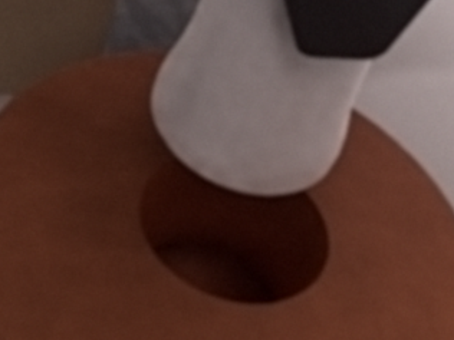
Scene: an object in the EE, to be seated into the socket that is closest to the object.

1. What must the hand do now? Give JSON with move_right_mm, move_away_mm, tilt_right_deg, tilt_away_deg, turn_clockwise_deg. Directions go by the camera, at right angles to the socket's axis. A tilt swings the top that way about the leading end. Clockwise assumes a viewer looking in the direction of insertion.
{"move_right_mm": 4.8, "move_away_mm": -6.9, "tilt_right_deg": -2, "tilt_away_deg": 1, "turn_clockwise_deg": 0}
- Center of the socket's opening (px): (236, 222)
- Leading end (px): (242, 125)
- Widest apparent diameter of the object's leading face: 192 px
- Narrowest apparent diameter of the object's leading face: 125 px
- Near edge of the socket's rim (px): (208, 294)
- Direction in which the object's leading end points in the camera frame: [-0.32, 0.70, 0.64]
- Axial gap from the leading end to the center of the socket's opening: 14 mm
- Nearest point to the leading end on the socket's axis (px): (260, 164)
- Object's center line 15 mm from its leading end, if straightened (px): (270, 53)
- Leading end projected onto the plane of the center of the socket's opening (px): (220, 183)
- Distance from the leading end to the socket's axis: 8 mm
